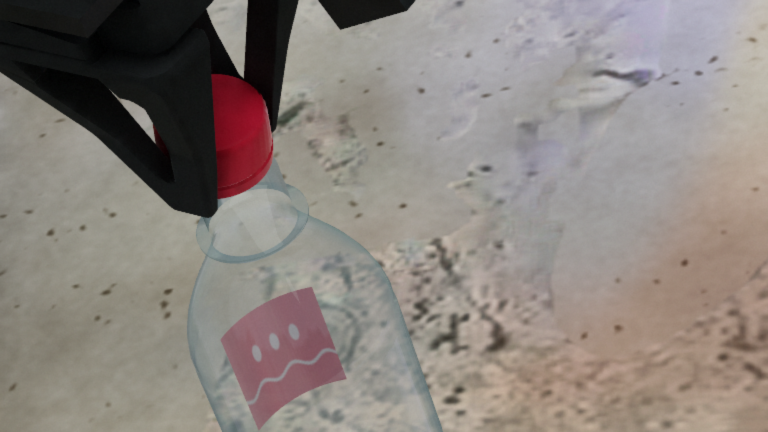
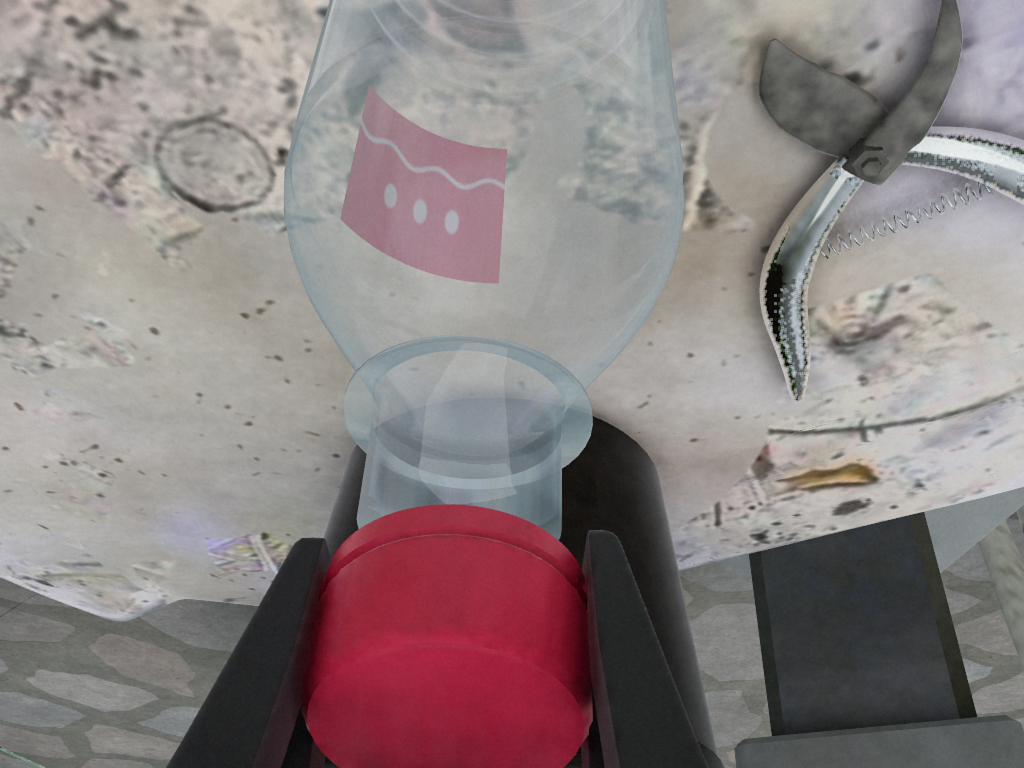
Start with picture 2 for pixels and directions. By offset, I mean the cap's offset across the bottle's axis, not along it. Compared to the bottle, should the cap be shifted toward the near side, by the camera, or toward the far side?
Toward the near side, 4.0 mm.
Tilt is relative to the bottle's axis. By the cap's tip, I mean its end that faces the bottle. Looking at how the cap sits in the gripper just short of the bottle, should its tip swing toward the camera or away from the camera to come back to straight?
Its tip should swing 14° toward the camera.
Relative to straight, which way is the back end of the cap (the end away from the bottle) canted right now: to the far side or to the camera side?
Camera side
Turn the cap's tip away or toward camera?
toward
